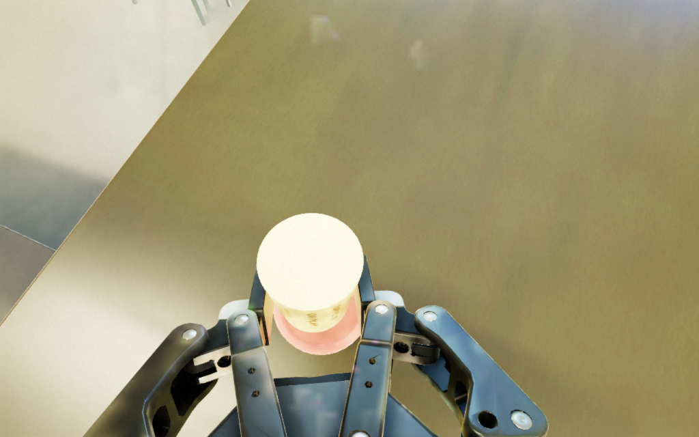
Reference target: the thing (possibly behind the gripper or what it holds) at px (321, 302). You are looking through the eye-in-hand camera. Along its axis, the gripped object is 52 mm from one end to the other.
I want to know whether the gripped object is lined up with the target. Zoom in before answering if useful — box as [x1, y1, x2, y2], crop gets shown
[230, 220, 400, 390]
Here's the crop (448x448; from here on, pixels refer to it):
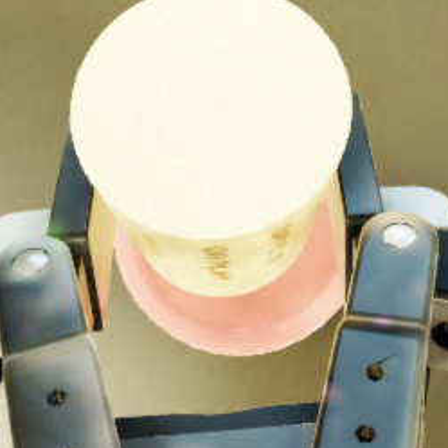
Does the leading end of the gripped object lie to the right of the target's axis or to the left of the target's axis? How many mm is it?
3 mm left
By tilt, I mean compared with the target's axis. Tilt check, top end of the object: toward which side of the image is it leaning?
Right
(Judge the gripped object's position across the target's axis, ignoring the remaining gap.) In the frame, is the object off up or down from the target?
up
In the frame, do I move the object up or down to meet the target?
down
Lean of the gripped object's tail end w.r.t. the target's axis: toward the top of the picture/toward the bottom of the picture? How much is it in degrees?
7.1° up
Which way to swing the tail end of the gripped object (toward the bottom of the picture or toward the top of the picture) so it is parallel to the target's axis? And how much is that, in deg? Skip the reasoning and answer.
7.1° down
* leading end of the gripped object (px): (223, 206)
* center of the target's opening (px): (240, 217)
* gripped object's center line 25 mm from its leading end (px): (218, 162)
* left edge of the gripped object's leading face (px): (132, 205)
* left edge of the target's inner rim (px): (131, 217)
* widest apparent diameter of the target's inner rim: 222 px
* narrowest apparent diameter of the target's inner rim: 212 px
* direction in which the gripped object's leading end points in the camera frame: [-0.04, 0.51, 0.86]
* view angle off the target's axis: 12.5°
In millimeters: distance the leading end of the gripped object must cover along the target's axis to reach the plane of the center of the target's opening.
Can't tell exactly from nearly end-on: about 0 to 20 mm. A side view would settle it.
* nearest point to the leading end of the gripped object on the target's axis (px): (238, 213)
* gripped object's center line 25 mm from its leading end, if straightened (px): (208, 178)
